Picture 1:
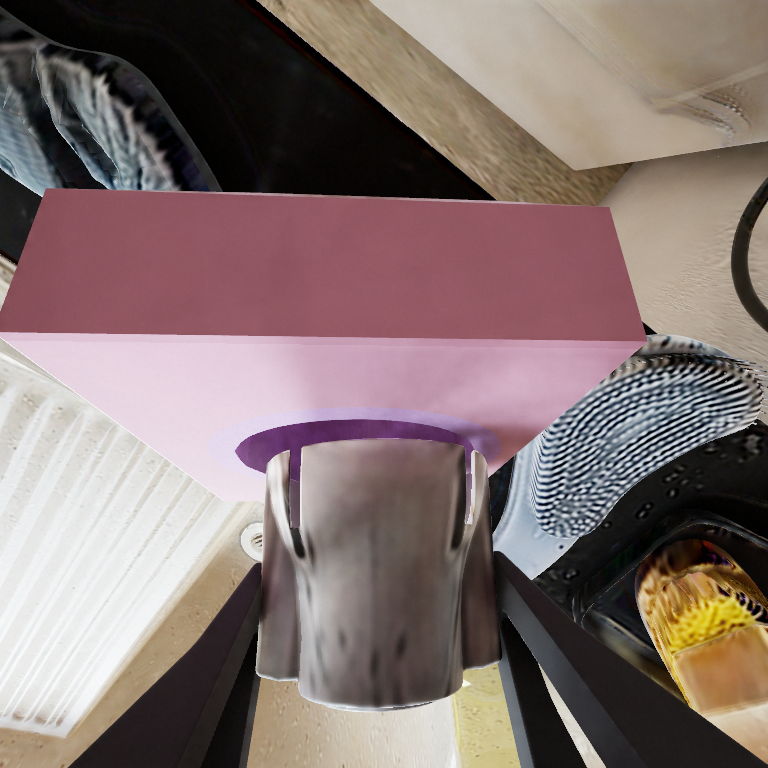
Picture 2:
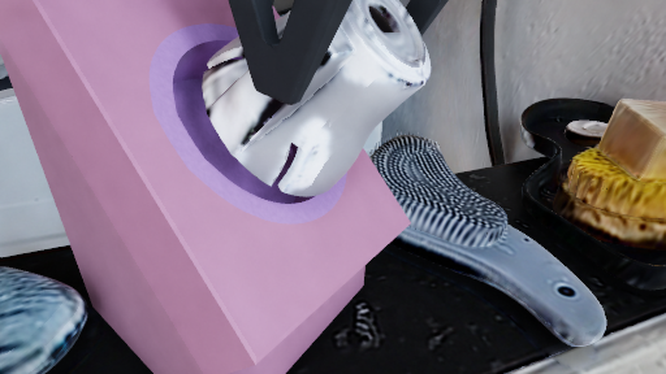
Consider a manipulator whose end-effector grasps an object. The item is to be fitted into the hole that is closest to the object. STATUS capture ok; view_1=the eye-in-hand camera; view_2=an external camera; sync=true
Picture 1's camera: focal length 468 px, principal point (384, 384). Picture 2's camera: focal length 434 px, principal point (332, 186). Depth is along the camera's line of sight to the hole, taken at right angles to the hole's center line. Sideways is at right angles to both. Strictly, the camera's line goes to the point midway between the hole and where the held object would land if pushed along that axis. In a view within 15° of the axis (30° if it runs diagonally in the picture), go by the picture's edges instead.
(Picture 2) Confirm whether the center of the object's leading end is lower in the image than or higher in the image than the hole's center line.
lower
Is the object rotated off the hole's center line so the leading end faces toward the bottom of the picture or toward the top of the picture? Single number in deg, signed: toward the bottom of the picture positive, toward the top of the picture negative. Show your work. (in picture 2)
Leading end at (281, 119)
50 mm back along its center line: (375, 34)
If it were straight, that would be at (372, 32)
The difference has a component of 3.7 px toward the bottom of the picture
At about 3.31 px/mm, that's 3.7 / 3.31 = 1.1 mm
Its tail end leans asin(1.1 / 50) = 1° that way, so its leading end points toward the top of the picture
Answer: -1
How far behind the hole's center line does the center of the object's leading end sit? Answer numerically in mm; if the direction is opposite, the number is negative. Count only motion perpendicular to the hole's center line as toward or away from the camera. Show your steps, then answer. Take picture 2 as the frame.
Picture 2: leading end at (281, 119), hole at (264, 118)
Picture 1: leading end at (377, 467), hole at (357, 459)
Let g be the gap along the axis, d the offset away from picture 2's camera, and s the offset downward in picture 2
s ≈ 4.4 mm
In picture 2 it looks 4.3 mm out along the axis: 0.76 g + 0.65 d - 0.01 s = 4.3
In picture 1 it looks 6.0 mm across the axis (right is positive): 0.95 d + 0.3 s = 6.0
Solving: g = 1.5 mm, d = 4.9 mm
Answer: 4.9
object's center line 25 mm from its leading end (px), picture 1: (381, 556)
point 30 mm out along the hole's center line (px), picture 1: (357, 570)
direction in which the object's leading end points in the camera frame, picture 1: [-0.04, -0.92, 0.39]
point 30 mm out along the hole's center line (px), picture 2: (313, 69)
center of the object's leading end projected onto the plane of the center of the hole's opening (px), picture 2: (278, 121)
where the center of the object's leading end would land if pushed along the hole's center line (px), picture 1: (377, 462)
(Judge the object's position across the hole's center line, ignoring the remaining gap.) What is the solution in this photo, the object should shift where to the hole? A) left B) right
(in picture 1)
A
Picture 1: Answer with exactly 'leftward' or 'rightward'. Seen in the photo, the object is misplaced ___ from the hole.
rightward
